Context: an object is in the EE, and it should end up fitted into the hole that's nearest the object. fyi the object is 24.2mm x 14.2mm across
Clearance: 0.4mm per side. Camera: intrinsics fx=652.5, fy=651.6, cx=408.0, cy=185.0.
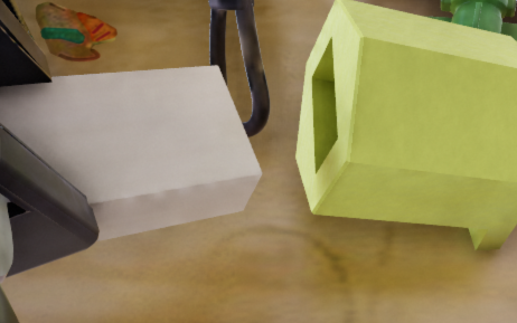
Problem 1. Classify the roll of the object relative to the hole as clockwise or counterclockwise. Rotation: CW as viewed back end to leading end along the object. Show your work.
Across its leading end, its midline runs from (210, 87) to (253, 193)
Matched to the hole, that would run from (211, 85) to (252, 194)
So it's rolled about 3° counterclockwise
Answer: Counterclockwise
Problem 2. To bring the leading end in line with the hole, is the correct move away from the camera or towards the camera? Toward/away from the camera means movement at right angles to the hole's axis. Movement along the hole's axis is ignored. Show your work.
Leading end at (231, 138), hole at (323, 105)
Gap along the axis ≈ 18.6 mm
Pushed straight in, it lands at (325, 150)
Its miss has a component of 8.2 px towards the camera
Scale that way ≈ 1.33 px/mm
Offset = 8.2 / 1.33 = 6.2 mm
Answer: Away
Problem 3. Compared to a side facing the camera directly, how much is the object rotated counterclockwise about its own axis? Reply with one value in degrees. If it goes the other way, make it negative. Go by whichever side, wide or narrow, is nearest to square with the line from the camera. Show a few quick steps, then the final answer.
Across its leading end, its midline runs from (210, 87) to (253, 193)
Square to the camera, that would run from (220, 74) to (241, 201)
So it's rolled about 31° counterclockwise
Answer: 31
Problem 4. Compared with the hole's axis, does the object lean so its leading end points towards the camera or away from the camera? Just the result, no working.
Away
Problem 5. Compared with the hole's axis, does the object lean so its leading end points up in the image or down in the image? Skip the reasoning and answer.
Up
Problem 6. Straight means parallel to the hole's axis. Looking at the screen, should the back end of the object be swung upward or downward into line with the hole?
upward
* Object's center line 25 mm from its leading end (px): (88, 158)
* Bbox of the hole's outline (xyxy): [311, 35, 337, 175]
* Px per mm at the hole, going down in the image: 4.8
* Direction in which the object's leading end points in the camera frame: [0.80, -0.17, 0.58]
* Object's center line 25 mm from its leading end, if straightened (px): (84, 120)
